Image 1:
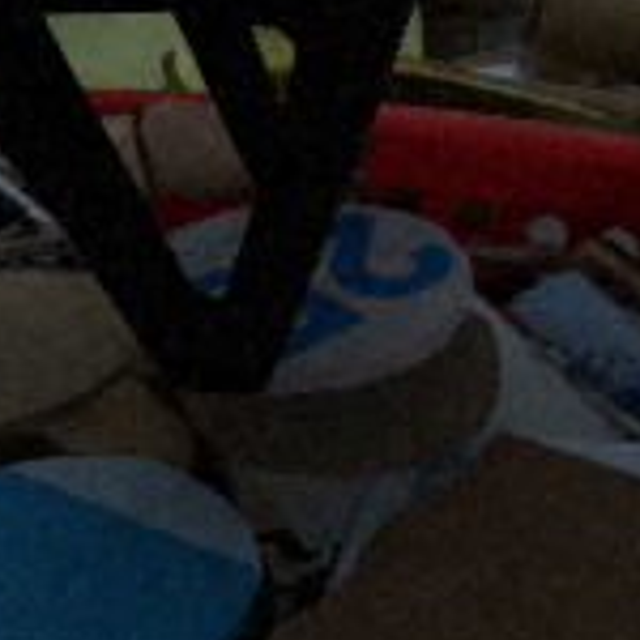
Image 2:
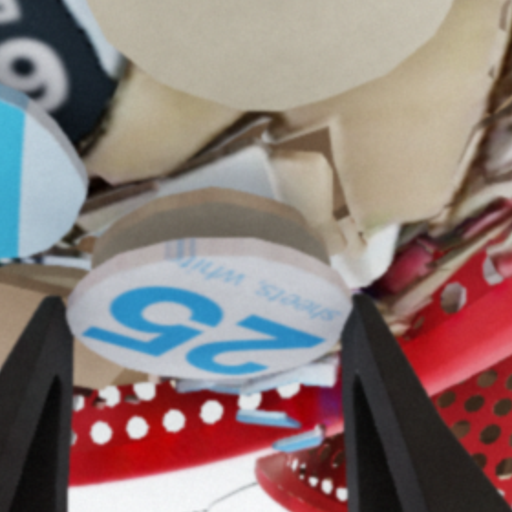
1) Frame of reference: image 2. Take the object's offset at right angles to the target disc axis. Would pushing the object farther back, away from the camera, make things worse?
No
